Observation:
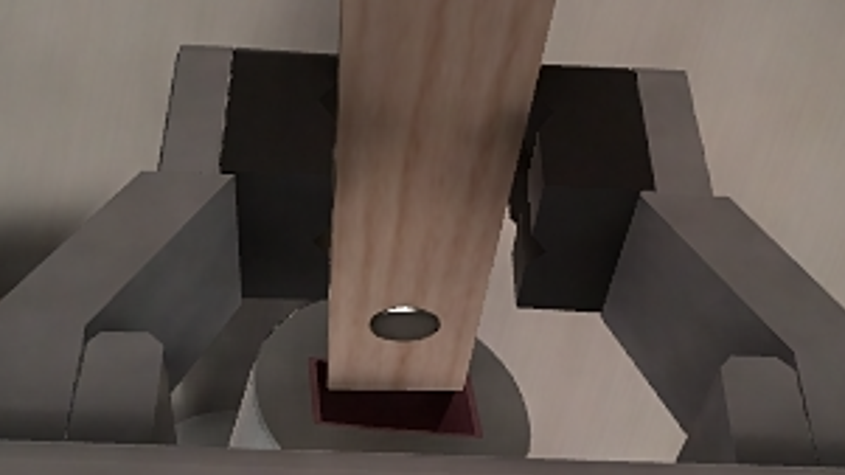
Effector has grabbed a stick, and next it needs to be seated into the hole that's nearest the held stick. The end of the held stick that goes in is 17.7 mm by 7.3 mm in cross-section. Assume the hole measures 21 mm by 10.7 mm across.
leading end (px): (395, 365)
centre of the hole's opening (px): (395, 397)
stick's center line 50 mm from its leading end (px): (424, 129)
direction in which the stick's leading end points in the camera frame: [-0.06, 0.55, 0.83]
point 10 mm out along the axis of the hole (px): (416, 347)
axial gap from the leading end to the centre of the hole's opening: 5.9 mm
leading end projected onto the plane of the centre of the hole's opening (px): (383, 395)
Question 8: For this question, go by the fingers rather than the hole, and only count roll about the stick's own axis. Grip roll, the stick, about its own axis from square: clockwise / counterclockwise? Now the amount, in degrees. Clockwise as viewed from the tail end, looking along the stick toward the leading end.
counterclockwise, 1 deg
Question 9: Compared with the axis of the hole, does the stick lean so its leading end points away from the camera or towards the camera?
away
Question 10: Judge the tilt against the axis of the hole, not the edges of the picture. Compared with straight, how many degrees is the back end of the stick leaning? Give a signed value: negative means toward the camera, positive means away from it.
-19°
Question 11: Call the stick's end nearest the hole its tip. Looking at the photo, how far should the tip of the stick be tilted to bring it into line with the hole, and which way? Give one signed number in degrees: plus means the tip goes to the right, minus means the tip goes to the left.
-7°
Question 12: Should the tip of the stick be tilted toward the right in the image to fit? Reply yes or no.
no
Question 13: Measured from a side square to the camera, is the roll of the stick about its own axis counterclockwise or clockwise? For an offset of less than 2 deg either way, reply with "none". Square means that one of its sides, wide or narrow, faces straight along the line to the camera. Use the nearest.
counterclockwise
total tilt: 20 deg
